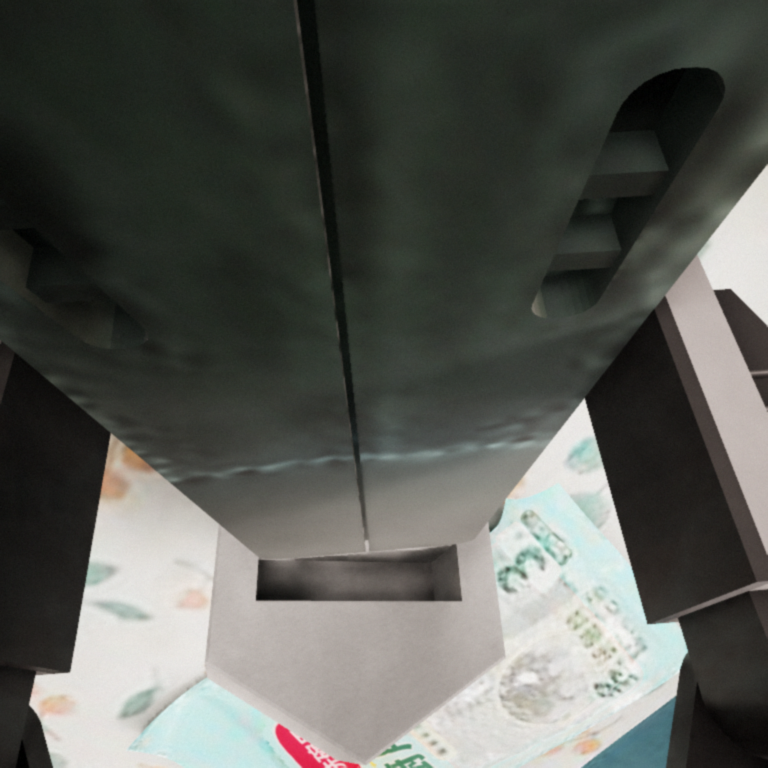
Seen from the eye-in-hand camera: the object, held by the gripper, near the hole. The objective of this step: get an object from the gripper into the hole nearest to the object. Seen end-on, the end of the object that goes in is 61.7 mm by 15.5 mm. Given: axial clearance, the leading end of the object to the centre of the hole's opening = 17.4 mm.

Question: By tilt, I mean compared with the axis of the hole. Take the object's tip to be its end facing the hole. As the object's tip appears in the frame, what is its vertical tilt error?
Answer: Tip tilted up
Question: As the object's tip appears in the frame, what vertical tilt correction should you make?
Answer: Tip tilted down
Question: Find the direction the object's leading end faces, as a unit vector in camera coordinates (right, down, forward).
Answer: [-0.01, 0.42, 0.91]
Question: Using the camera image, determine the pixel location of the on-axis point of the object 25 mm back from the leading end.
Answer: (363,505)
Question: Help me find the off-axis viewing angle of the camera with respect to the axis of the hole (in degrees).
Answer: 17
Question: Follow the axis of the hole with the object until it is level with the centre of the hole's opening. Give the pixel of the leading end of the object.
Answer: (354,541)
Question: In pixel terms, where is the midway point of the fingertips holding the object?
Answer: (344,318)
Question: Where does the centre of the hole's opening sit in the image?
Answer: (362,569)
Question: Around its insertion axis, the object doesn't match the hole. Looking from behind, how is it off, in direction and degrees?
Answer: Counter-clockwise by 3°
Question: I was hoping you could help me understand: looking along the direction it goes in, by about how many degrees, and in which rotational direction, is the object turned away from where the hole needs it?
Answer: 3° counterclockwise
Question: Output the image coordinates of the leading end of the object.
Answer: (365,525)
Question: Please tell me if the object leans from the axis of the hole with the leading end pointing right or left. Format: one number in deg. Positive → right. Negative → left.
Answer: 13
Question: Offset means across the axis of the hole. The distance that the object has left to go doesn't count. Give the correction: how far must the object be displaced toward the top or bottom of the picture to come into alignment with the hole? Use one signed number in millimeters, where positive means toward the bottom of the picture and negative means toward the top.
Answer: +9 mm
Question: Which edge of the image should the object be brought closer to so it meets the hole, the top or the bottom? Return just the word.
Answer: bottom
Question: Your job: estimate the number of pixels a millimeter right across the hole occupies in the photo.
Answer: 3.1
